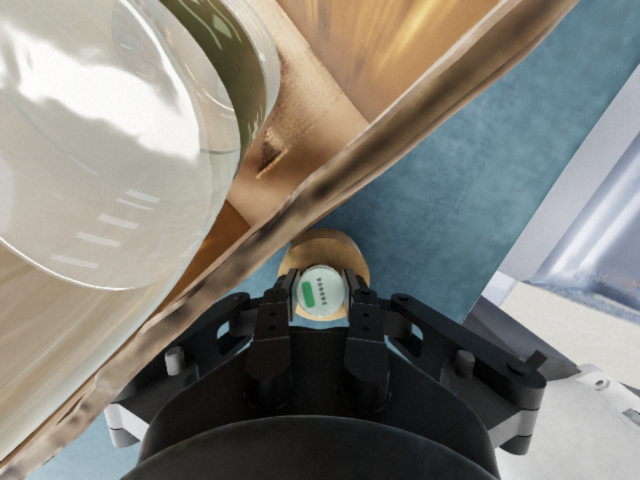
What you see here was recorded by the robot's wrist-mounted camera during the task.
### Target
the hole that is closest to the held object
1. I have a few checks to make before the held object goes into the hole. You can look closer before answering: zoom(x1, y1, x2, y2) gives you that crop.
zoom(270, 250, 380, 360)
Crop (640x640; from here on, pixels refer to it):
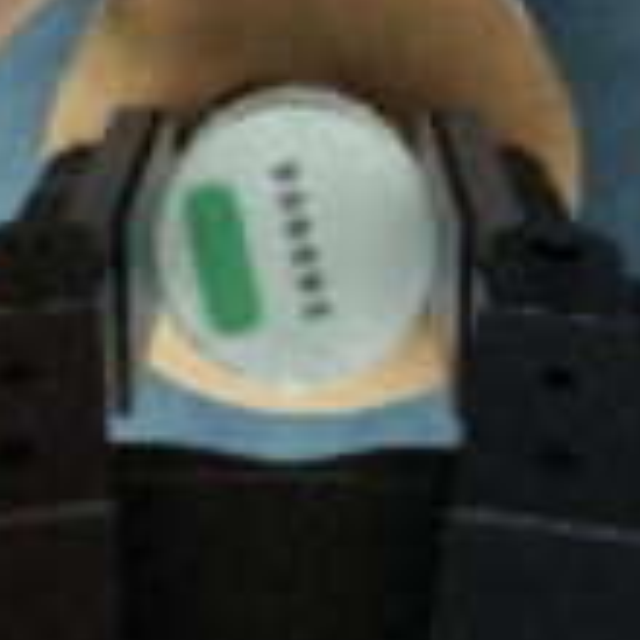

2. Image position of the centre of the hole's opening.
x=312, y=190

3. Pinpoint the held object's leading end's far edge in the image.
x=298, y=348

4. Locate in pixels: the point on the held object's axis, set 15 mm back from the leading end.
x=294, y=235

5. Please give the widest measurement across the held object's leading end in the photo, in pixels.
265

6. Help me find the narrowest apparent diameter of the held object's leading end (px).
260

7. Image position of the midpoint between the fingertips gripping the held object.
x=295, y=197

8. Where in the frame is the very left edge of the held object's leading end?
x=165, y=217

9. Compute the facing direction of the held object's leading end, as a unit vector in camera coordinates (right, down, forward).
[0.02, 0.07, 1.00]

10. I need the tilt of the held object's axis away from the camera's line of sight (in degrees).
9.0

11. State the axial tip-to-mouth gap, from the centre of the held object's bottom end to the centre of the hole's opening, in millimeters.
7

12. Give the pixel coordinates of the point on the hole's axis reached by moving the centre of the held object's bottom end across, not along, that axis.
x=313, y=216

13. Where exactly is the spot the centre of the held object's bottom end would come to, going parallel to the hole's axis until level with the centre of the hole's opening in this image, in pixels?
x=295, y=188

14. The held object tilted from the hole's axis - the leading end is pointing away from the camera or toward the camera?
Away

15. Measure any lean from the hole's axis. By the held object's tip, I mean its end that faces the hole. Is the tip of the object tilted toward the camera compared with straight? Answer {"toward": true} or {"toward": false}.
{"toward": false}

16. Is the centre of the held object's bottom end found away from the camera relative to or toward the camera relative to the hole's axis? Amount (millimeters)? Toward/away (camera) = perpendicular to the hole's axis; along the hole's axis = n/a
0 mm

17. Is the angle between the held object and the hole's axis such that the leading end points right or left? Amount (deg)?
0.7° right
